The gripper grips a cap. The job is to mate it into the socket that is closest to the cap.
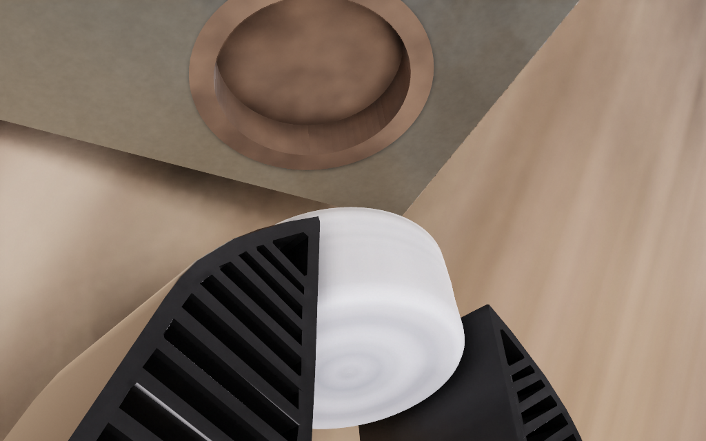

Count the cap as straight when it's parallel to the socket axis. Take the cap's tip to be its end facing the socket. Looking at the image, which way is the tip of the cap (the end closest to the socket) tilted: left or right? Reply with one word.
left

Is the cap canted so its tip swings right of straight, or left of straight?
Left

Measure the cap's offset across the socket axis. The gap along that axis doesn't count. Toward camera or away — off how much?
7.9 mm away from the camera.

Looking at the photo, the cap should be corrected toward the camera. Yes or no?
Yes

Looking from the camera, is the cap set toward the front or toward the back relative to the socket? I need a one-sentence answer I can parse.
It is set toward the back.

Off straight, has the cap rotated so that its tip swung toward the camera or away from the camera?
Away from the camera
